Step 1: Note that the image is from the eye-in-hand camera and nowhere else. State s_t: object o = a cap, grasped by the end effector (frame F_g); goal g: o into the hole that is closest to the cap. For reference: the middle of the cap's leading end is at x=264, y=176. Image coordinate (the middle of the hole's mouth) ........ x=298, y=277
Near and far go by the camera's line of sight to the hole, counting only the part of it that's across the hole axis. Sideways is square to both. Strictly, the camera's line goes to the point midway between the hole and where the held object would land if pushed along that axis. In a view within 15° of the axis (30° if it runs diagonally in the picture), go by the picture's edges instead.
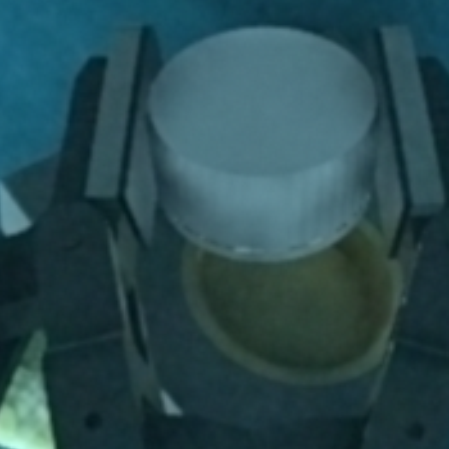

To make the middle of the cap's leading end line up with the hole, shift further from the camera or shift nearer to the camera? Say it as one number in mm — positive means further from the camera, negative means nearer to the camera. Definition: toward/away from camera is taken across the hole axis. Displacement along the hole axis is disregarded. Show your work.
Leading end at x=264, y=176, hole at x=298, y=277
Gap along the axis ≈ 34.1 mm
Pushed straight in, it lands at x=230, y=271
Its miss has a component of 21.3 px nearer to the camera
Scale that way ≈ 3.57 px/mm
Offset = 21.3 / 3.57 = 6.0 mm
So: 6.0
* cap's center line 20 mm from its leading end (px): x=262, y=98
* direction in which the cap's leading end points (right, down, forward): [0.04, 0.66, 0.75]
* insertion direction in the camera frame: [-0.21, 0.60, 0.77]
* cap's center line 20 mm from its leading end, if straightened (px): x=291, y=104
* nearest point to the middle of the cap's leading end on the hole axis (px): x=343, y=186
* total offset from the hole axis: 16.0 mm
